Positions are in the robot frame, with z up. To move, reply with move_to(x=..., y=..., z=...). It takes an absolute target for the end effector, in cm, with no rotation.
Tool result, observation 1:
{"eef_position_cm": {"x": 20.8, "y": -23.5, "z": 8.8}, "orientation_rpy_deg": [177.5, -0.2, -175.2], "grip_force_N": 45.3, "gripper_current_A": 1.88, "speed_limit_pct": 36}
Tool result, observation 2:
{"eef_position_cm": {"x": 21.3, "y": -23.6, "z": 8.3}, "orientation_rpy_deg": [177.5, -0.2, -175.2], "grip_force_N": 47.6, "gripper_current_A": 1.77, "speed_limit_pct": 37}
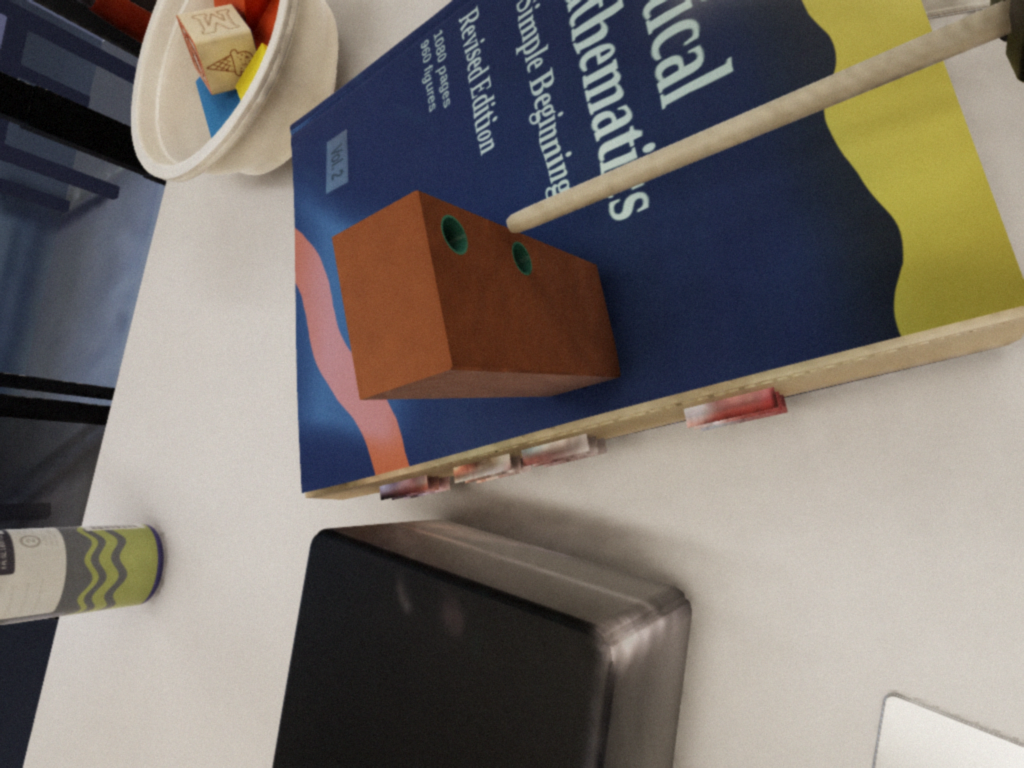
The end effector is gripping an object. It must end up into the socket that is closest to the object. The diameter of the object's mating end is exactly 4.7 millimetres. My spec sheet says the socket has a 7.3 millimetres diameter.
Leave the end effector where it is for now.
move_to(x=21.3, y=-23.6, z=8.3)
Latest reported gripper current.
1.77 A
